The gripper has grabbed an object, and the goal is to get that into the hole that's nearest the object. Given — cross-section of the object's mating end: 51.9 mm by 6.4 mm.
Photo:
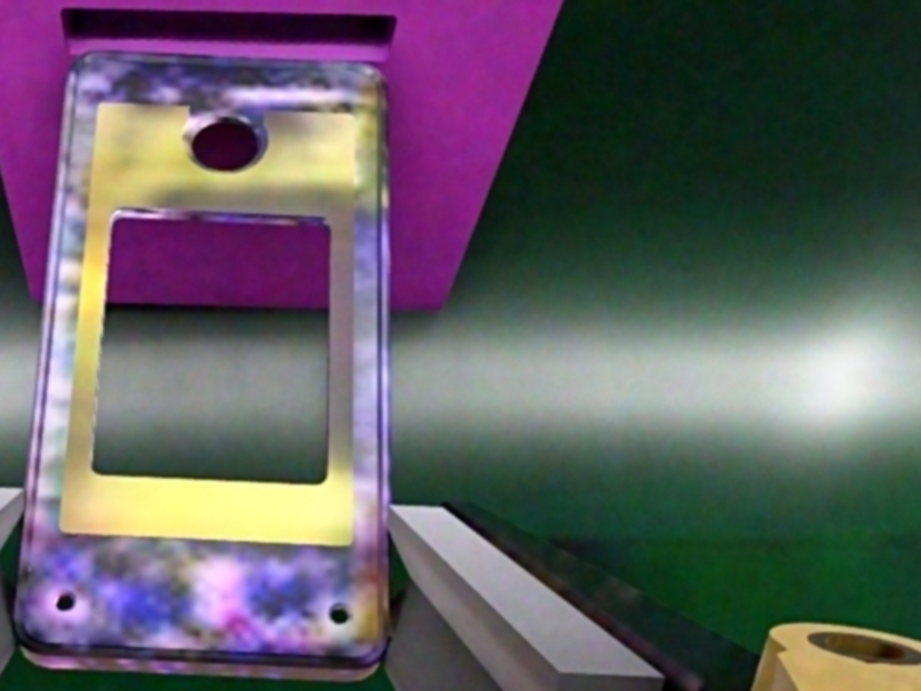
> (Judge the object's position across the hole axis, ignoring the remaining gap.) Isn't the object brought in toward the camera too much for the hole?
No
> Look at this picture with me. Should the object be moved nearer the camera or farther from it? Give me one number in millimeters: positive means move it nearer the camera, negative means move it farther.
+5 mm
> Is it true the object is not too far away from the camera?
No
